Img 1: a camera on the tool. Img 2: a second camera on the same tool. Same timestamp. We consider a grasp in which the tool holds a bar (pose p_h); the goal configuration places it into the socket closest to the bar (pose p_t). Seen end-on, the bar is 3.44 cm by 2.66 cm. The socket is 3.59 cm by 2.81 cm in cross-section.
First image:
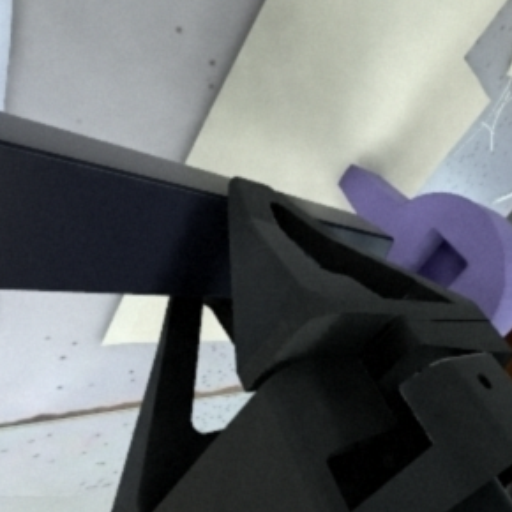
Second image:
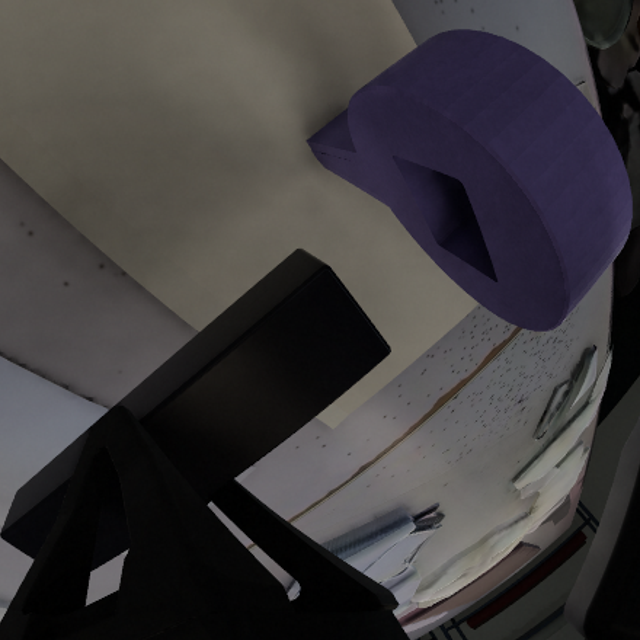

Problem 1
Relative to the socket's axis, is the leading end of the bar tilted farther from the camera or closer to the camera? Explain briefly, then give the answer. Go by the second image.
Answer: If it were straight, the bar would be seen about 87° from end-on
It's seen about 84° from end-on
Its tail end leans 87 - 84 = 3° closer to the camera, so its leading end points farther from the camera
So: Farther
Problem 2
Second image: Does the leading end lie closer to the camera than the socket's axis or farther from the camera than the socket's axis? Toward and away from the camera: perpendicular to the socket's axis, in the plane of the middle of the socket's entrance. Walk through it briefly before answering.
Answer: The second image: leading end at (346, 296), socket at (447, 218)
The first image: leading end at (360, 258), socket at (427, 270)
Let g be the gap along the axis, d the offset away from the second image's camera, and s the offset downward in the second image
s ≈ -2.4 mm
In the second image it looks 37.0 mm out along the axis: 0.93 g + 0.36 d = 37.0
In the first image it looks 31.7 mm out along the axis: 0.54 g + 0.83 d - 0.08 s = 31.7
Solving: g = 33.5 mm, d = 16.1 mm
So: Farther
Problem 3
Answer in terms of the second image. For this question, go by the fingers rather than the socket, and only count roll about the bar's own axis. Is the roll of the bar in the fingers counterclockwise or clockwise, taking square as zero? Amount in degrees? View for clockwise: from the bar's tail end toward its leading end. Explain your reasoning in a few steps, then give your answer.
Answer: Across its leading end, its midline runs from (312, 253) to (375, 335)
Square in the fingers, that would run from (318, 258) to (368, 328)
So it's rolled about 15° counterclockwise
So: 15° counterclockwise
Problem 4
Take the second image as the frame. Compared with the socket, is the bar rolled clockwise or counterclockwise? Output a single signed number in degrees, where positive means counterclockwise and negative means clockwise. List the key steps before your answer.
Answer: Across its leading end, its midline runs from (312, 253) to (375, 335)
Matched to the socket, that would run from (317, 257) to (369, 329)
So it's rolled about 13° counterclockwise
So: 13
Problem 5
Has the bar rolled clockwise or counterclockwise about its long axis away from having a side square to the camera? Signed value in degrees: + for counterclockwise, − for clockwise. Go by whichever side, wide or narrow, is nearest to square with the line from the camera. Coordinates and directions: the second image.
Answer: -28
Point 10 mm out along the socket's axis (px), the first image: (416, 269)
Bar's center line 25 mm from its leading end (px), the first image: (323, 252)
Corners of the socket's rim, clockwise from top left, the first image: (432, 226), (469, 263), (422, 316), (391, 276)
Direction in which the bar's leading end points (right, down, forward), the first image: [0.65, 0.14, 0.74]
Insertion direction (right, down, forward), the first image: [0.69, 0.15, 0.71]
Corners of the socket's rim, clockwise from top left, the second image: (390, 154), (461, 180), (498, 284), (437, 244)
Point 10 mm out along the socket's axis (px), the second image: (421, 242)
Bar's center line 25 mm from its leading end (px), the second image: (281, 351)
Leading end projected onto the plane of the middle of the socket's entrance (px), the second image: (428, 224)
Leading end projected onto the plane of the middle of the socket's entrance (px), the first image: (402, 265)
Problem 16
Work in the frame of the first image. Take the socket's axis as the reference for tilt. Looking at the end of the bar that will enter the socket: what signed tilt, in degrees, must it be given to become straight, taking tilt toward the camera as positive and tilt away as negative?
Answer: 3°
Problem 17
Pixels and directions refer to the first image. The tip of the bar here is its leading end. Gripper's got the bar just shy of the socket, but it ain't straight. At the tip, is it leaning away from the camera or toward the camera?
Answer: Away
